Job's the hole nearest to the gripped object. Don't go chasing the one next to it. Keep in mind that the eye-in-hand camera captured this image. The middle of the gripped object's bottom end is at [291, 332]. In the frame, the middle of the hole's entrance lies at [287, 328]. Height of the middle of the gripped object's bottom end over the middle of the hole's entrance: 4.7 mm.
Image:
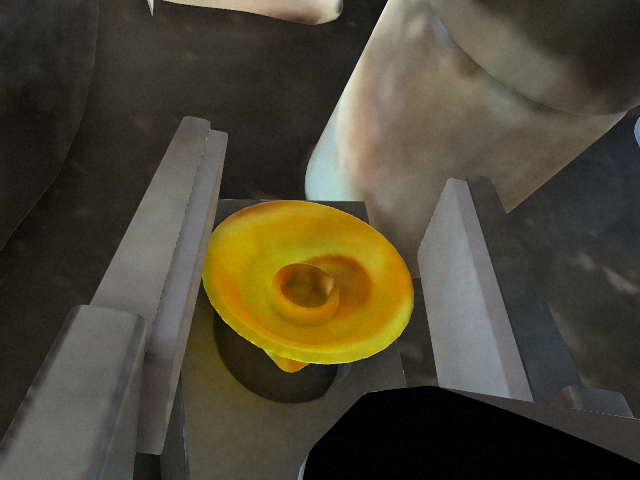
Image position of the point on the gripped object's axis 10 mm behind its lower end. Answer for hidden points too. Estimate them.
[302, 297]
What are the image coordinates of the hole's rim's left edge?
[212, 319]
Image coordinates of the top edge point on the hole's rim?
[289, 260]
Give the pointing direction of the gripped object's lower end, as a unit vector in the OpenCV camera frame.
[-0.22, 0.71, 0.67]
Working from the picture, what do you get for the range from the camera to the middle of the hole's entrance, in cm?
13.0 cm
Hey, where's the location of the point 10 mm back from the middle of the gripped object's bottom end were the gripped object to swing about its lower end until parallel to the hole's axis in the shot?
[308, 313]
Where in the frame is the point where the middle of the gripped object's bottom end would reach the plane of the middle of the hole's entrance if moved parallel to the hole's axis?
[285, 340]
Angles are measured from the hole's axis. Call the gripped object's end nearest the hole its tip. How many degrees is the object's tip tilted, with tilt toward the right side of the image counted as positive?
5°
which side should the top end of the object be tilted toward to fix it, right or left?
right
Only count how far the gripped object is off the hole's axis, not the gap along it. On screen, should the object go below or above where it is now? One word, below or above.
above
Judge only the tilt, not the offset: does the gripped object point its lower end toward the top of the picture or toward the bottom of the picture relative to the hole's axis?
down
